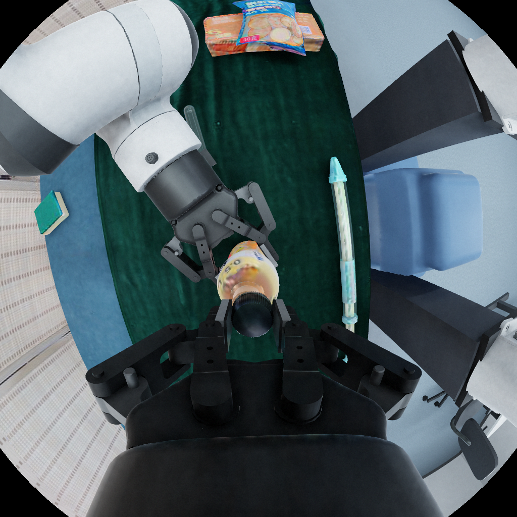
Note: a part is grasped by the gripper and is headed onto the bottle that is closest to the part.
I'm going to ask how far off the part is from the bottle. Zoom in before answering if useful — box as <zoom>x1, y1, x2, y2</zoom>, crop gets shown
<zoom>190, 240, 290, 340</zoom>
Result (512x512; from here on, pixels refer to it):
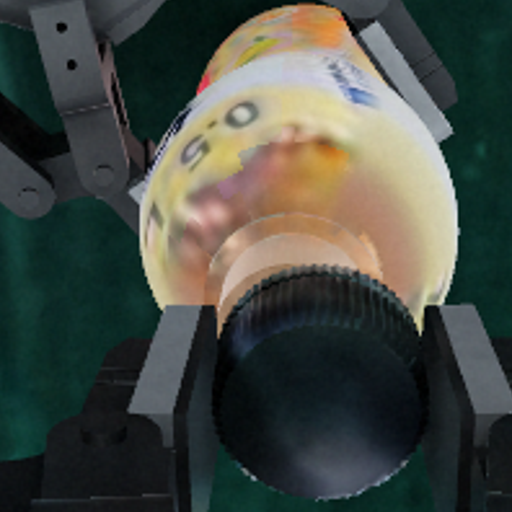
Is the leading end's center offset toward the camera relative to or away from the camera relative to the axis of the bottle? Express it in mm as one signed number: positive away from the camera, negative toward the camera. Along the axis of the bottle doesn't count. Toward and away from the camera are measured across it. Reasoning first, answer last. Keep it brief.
Leading end at [319, 358], bottle at [293, 338]
Gap along the axis ≈ 12.0 mm
Pushed straight on, it lands at [319, 327]
Its miss has a component of 11.5 px toward the camera
Scale that way ≈ 5.91 px/mm
Offset = 11.5 / 5.91 = 1.9 mm
Answer: -1.9
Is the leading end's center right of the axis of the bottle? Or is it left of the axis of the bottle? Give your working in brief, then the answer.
Leading end at [319, 358], bottle at [293, 338]
Gap along the axis ≈ 12.0 mm
Pushed straight on, it lands at [319, 327]
Its miss has a component of 25.4 px right
Scale that way ≈ 6.45 px/mm
Offset = 25.4 / 6.45 = 3.9 mm
Answer: right
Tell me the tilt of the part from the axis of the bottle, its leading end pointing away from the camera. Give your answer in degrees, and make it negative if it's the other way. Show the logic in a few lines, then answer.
If it were straight, the part would be seen about 24° from end-on
It's seen about 26° from end-on
Its back end leans 26 - 24 = 2° away from the camera, so its leading end points toward the camera
Answer: -2
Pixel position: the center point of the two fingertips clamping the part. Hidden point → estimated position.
[321, 388]
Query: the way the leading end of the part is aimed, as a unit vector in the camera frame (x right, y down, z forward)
[-0.04, -0.22, 0.97]
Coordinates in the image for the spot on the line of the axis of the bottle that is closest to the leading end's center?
[292, 370]
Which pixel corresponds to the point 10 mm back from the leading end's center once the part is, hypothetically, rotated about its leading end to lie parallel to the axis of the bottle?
[320, 388]
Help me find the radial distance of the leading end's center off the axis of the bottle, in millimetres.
4.4
